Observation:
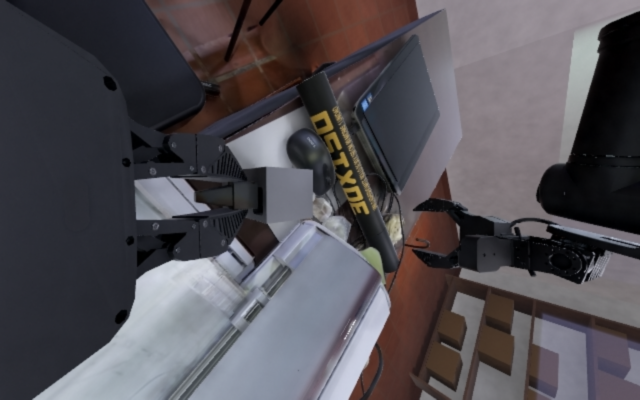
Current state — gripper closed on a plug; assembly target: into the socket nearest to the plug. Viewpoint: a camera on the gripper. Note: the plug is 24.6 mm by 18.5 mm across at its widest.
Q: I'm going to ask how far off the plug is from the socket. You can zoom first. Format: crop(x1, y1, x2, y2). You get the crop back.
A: crop(190, 130, 290, 230)
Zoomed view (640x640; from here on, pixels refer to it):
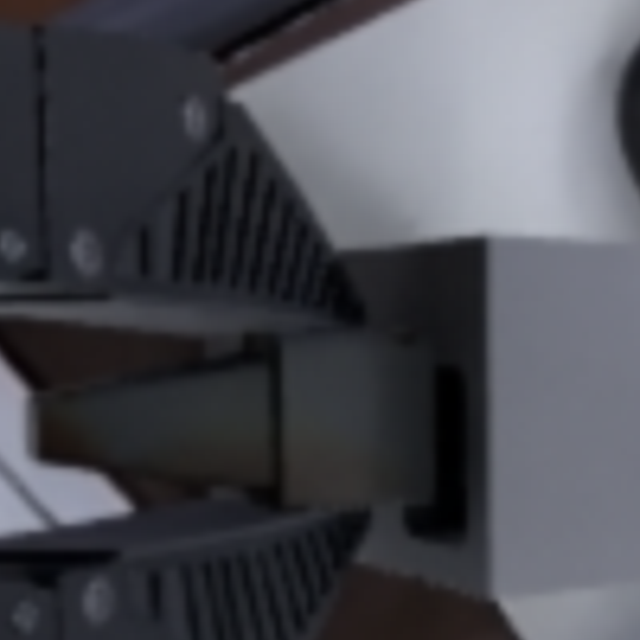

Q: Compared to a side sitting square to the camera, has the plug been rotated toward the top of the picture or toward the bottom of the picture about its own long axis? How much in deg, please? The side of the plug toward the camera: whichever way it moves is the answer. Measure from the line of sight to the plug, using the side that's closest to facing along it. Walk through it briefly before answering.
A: Across its leading end, its midline runs from (408, 331) to (410, 497)
Square to the camera, that would run from (405, 332) to (413, 498)
So it's rolled about 5° toward the bottom of the picture
Answer: down, 5°

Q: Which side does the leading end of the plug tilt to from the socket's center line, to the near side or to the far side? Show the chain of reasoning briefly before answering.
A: If it were straight, the plug would be seen about 64° from end-on
It's seen about 68° from end-on
Its tail end leans 68 - 64 = 4° to the far side, so its leading end points to the near side
Answer: near side

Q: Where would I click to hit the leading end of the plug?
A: (409, 415)

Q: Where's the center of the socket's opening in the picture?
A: (433, 454)

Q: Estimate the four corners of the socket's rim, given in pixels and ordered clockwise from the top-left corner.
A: (400, 364), (465, 366), (467, 550), (403, 535)

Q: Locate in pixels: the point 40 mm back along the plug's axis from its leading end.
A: (109, 426)

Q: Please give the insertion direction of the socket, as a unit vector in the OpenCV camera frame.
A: [0.73, -0.04, 0.68]

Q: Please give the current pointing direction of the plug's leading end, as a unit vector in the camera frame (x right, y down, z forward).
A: [0.78, -0.05, 0.63]

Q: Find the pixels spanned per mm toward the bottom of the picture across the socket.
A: 6.8

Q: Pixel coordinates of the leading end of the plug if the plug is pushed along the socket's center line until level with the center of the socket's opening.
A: (419, 414)
